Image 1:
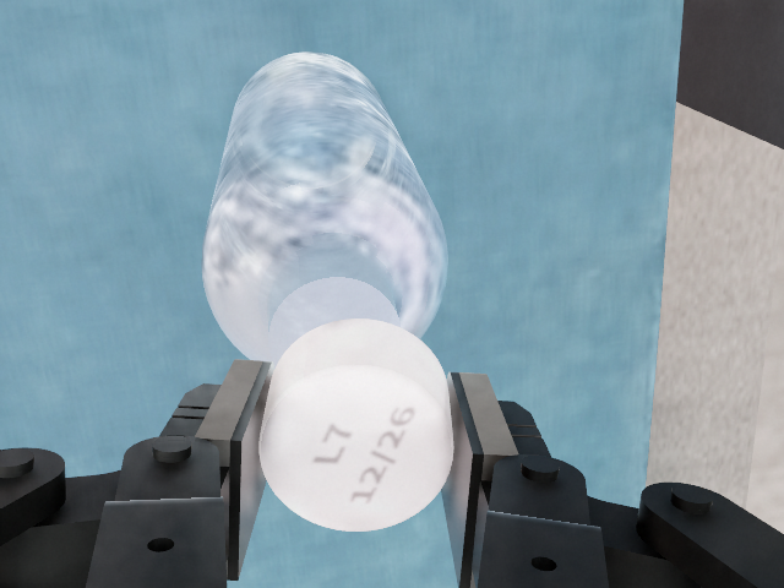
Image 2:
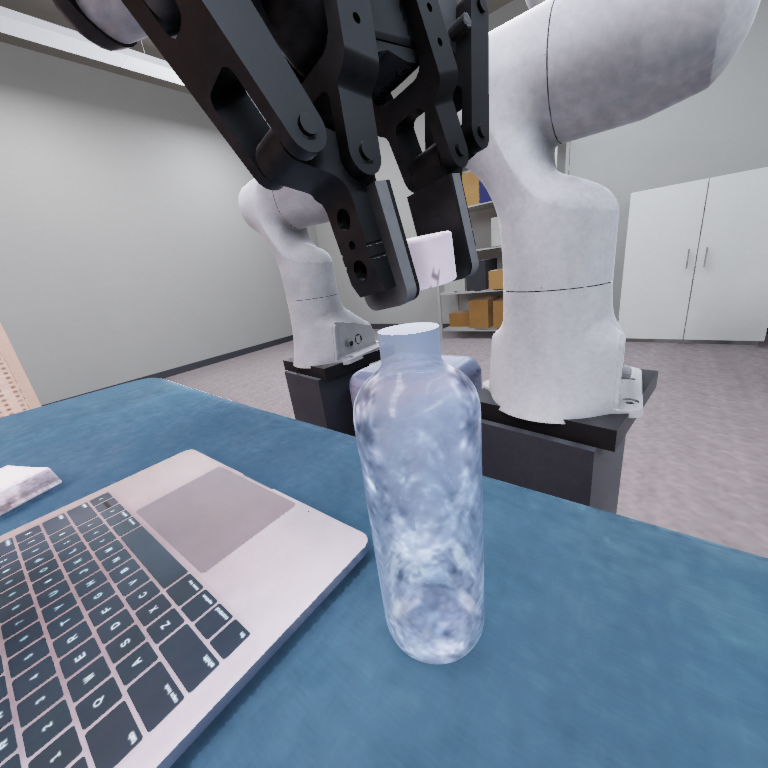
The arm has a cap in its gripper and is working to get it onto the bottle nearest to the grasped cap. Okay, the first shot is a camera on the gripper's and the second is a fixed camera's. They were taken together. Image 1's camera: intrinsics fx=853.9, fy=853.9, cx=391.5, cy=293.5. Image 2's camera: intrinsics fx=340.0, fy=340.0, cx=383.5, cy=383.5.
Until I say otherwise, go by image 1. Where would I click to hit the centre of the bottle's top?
(335, 339)
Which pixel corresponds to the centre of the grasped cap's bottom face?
(359, 399)
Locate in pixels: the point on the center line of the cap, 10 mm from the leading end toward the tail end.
(358, 429)
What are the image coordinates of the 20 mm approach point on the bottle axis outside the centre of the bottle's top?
(343, 389)
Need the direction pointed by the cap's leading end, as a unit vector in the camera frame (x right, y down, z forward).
[-0.02, -0.39, 0.92]
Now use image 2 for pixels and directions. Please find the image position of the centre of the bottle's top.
(408, 328)
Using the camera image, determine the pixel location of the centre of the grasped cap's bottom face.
(416, 285)
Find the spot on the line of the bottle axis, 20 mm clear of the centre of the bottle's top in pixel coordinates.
(403, 278)
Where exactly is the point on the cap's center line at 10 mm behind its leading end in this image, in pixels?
(411, 259)
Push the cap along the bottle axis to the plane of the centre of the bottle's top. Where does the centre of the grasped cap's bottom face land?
(419, 327)
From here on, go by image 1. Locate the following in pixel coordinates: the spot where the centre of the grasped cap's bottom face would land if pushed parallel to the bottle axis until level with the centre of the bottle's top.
(351, 355)
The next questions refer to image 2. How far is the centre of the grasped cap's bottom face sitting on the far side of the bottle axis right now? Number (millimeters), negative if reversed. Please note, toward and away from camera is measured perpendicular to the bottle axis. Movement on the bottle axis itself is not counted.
0
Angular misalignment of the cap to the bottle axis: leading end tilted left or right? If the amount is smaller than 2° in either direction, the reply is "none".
Right
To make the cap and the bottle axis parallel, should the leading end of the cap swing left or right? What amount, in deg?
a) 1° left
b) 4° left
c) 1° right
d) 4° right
b
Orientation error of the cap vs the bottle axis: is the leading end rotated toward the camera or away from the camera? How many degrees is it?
5° away
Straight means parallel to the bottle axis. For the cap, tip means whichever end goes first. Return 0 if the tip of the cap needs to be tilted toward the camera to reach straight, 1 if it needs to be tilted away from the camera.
0
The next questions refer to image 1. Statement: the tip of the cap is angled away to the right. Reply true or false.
true
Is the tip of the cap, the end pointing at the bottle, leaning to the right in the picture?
Yes
